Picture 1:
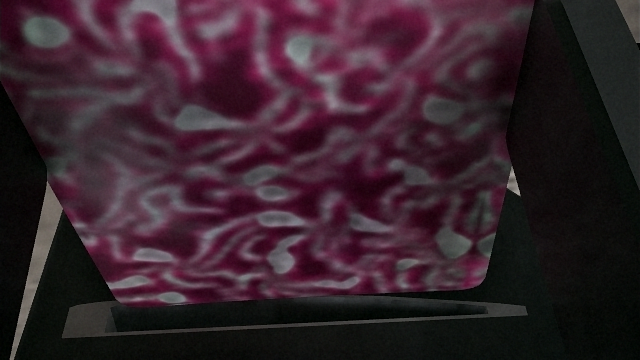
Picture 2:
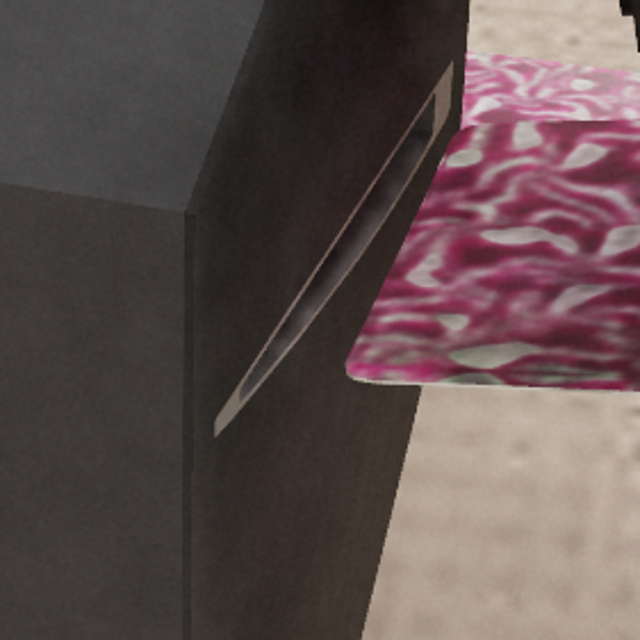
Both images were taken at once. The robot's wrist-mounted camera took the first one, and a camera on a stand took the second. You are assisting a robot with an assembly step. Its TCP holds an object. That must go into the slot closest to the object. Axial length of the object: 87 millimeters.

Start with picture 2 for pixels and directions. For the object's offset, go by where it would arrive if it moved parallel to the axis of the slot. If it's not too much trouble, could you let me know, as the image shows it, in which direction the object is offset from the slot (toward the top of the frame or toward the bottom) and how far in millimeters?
Toward the top of the frame, 2.0 mm

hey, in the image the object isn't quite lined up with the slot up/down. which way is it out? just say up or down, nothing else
up

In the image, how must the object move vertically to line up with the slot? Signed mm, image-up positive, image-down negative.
-2.0 mm

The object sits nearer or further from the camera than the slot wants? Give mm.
Nearer, 1.2 mm.

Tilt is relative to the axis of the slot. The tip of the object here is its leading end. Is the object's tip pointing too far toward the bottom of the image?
Yes
